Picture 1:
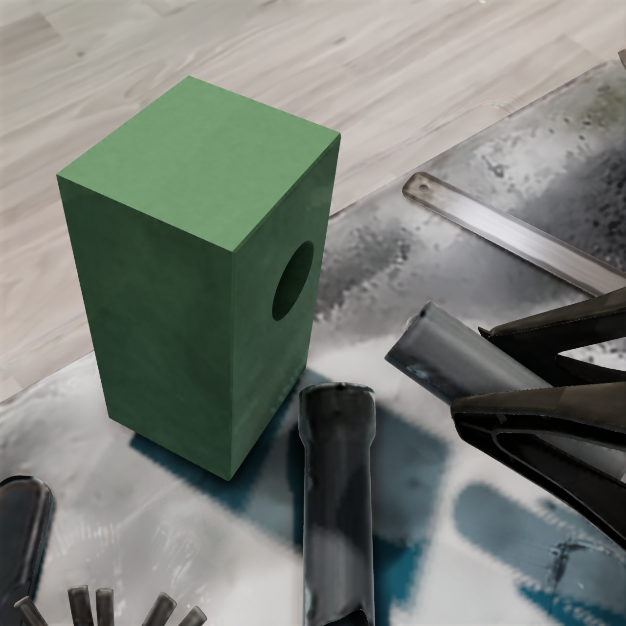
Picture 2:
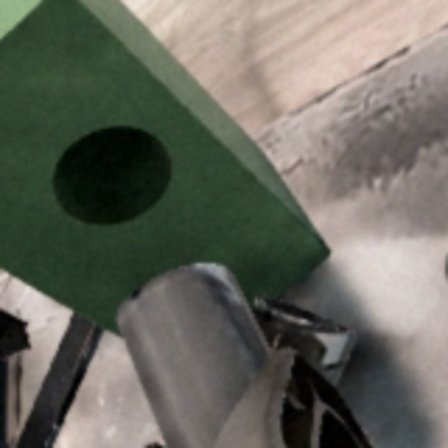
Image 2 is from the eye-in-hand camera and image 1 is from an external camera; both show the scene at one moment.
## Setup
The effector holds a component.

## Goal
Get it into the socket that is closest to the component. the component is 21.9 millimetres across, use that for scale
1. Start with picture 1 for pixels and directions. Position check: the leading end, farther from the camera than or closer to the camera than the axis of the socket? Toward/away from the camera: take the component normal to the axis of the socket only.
Farther
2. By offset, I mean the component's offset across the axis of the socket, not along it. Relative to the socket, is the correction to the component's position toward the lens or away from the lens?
Toward the lens
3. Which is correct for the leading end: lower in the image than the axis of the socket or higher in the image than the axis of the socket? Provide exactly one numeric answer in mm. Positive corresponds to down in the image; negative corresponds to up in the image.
-1
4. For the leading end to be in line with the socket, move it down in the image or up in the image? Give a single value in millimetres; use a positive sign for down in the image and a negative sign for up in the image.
1
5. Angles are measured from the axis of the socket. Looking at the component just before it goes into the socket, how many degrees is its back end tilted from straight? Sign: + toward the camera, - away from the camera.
-7°
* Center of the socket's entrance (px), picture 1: [293, 281]
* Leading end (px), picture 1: [405, 328]
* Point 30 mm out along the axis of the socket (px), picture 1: [384, 321]
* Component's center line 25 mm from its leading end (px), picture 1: [476, 378]
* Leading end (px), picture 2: [173, 296]
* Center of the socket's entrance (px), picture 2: [113, 178]
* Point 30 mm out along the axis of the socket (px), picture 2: [147, 275]
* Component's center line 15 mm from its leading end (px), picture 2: [206, 369]
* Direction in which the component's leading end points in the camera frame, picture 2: [-0.41, -0.70, 0.58]
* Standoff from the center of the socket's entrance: 36 mm
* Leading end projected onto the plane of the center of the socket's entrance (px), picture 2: [127, 175]
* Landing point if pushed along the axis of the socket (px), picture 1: [296, 280]
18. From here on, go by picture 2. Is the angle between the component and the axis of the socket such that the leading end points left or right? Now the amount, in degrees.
1° left
